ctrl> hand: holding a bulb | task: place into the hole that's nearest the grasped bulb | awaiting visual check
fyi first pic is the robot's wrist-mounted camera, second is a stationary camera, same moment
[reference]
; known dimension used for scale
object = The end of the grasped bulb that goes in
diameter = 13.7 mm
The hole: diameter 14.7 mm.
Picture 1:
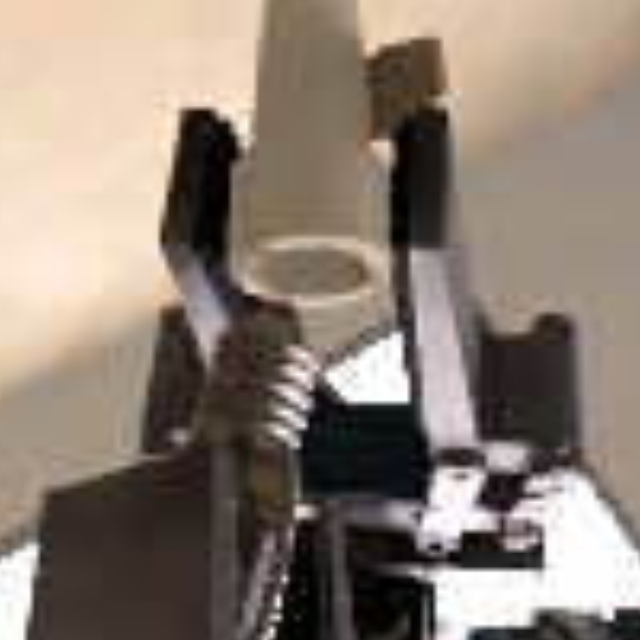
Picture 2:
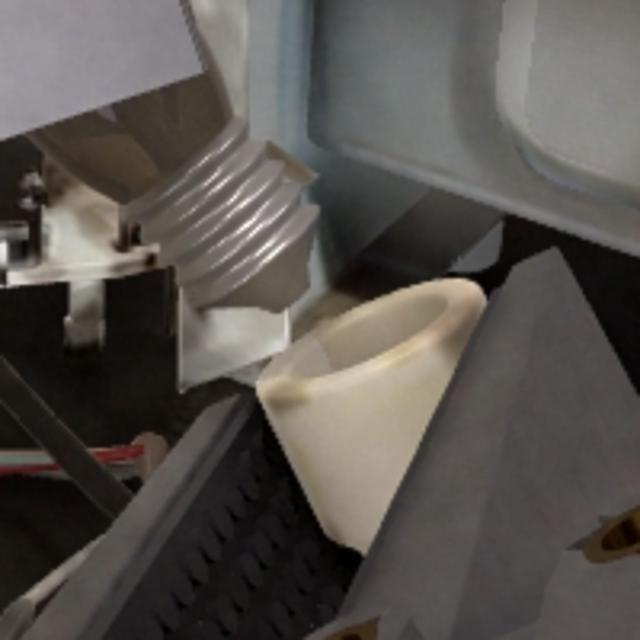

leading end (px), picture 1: (276, 314)
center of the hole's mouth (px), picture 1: (310, 273)
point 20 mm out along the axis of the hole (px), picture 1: (309, 425)
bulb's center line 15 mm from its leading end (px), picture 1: (245, 429)
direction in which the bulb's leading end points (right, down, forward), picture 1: [0.21, -0.85, 0.49]
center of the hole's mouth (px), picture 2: (365, 333)
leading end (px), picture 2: (293, 301)
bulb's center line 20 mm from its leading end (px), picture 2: (146, 120)
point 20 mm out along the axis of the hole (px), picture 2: (268, 126)
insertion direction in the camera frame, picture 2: [0.40, 0.88, 0.27]
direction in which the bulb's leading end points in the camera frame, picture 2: [0.61, 0.76, 0.22]
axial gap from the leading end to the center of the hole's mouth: 5.1 mm
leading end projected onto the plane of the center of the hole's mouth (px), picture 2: (318, 353)
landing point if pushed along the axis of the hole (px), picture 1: (277, 278)
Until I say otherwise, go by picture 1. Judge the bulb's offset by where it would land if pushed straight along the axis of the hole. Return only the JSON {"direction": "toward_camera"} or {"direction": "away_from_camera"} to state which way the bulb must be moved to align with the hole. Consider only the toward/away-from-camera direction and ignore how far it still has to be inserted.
{"direction": "toward_camera"}
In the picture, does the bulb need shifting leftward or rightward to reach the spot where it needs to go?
It needs shifting rightward.
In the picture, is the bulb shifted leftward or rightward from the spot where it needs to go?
It's shifted leftward.
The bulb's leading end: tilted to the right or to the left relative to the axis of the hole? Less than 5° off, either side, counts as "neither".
right
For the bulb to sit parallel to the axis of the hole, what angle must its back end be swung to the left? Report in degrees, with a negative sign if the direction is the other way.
-13
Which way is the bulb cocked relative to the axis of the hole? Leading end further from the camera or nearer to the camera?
nearer
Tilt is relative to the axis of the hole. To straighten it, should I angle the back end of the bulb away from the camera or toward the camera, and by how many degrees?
Toward the camera, 4 degrees
